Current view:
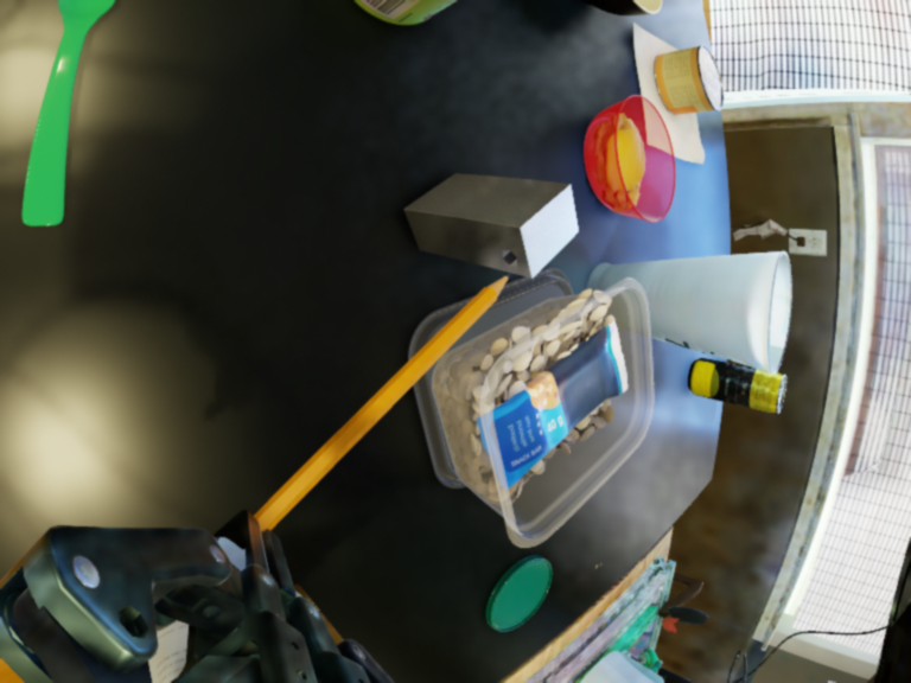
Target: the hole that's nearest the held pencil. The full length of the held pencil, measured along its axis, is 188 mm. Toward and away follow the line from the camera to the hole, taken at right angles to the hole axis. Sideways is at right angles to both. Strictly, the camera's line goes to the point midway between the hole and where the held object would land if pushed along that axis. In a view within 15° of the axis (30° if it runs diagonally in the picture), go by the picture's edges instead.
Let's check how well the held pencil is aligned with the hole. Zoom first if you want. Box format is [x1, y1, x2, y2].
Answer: [450, 210, 580, 340]
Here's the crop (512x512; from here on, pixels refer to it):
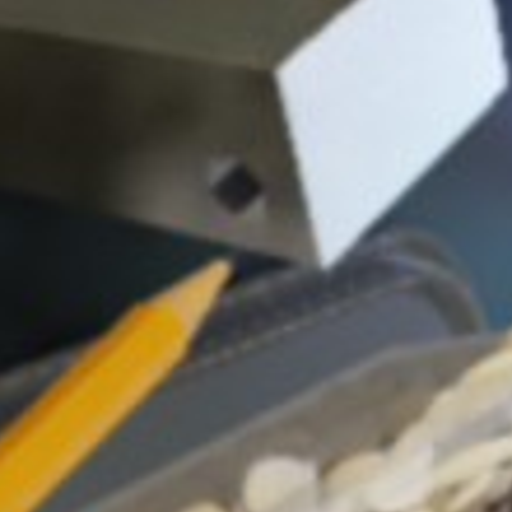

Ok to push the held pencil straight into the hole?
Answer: No. Tilt the held pencil's rear end 3 deg further from the camera, pivoting on its leading end. Move the held pencil 6 mm toward the top of the picture and 9 mm further from the camera. Then slide it straight in.
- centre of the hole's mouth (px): (236, 188)
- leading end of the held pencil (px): (237, 252)
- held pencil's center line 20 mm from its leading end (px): (141, 347)
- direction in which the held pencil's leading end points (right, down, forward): [0.62, -0.63, 0.47]
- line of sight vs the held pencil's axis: 51 deg
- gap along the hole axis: 14 mm
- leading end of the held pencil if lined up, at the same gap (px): (173, 246)
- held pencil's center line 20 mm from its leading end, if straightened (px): (135, 349)
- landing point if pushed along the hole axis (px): (300, 193)
